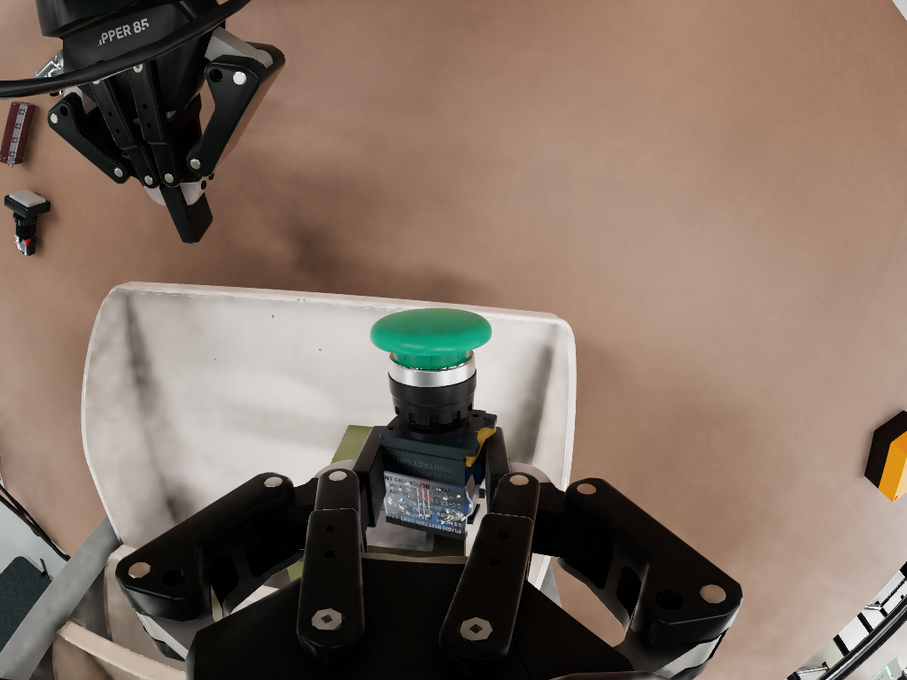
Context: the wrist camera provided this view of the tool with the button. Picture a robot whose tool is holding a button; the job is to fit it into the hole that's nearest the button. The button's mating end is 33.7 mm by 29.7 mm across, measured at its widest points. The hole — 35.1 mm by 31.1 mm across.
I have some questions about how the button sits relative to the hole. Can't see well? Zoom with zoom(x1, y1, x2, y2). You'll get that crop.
zoom(240, 250, 580, 590)
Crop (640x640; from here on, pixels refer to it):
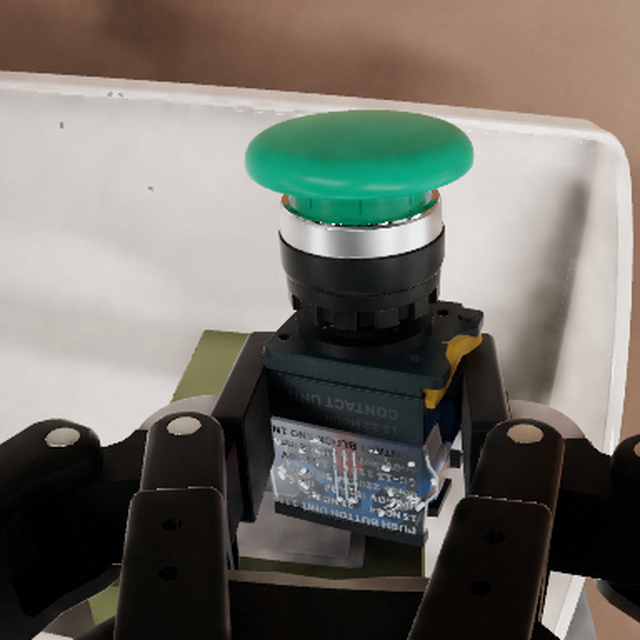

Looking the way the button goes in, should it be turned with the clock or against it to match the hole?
Against it

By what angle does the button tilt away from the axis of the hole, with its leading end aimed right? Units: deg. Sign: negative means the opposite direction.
5.0

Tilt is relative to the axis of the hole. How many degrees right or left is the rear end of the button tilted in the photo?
5.0° left.

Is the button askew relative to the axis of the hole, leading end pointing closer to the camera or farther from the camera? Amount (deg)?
Closer, 1.5°

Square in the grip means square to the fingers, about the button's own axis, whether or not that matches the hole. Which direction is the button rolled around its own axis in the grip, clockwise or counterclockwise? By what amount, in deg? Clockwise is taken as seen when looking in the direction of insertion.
Clockwise, 17.3°

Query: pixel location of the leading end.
(372, 488)

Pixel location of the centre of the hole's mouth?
(273, 499)

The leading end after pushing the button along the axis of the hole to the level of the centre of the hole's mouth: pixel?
(371, 506)

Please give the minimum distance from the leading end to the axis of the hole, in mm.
21.4 mm
